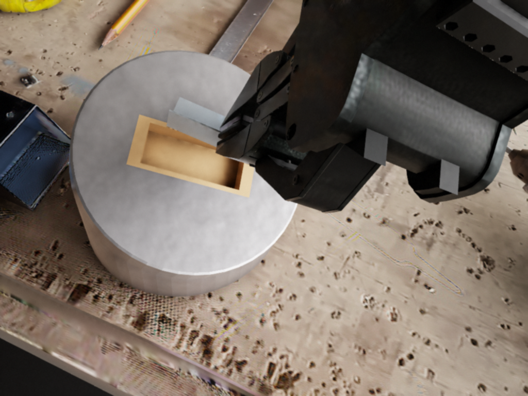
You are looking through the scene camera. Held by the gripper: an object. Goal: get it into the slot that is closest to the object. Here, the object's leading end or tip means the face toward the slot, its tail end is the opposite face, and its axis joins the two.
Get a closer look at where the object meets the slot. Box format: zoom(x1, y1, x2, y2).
zoom(70, 20, 310, 260)
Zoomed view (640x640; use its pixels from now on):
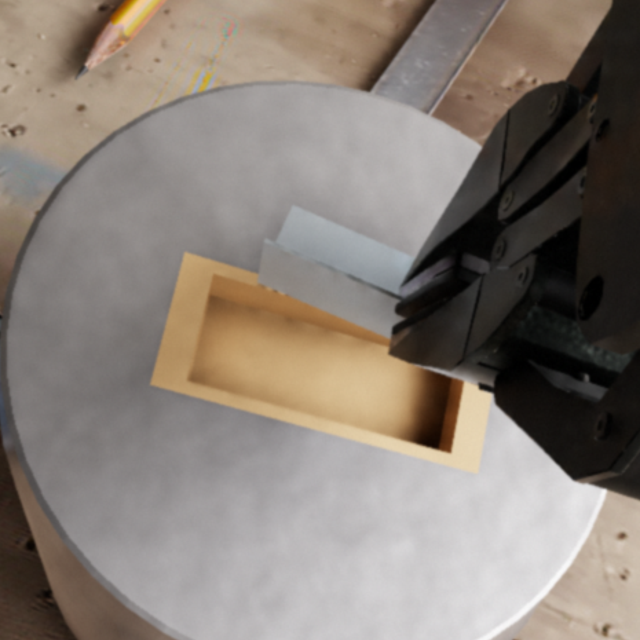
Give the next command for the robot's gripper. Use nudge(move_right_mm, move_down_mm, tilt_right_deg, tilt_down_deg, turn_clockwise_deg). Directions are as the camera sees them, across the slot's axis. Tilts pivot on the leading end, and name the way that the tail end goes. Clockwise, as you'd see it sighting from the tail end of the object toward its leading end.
nudge(-7.2, 9.6, 7, 2, -10)
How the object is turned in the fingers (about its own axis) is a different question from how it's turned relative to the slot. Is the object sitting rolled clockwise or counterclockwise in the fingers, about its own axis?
Clockwise
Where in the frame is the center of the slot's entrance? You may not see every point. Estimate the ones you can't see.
[334, 364]
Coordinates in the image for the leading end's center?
[392, 294]
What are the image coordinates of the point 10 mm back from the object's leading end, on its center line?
[401, 272]
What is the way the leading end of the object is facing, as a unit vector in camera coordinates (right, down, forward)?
[-0.24, 0.29, 0.93]
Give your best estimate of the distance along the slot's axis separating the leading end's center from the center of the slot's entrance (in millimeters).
15.4 mm
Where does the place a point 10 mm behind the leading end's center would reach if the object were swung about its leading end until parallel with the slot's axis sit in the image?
[407, 274]
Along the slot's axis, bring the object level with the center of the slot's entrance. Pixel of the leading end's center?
[371, 323]
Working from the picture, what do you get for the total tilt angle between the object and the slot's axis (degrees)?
7°
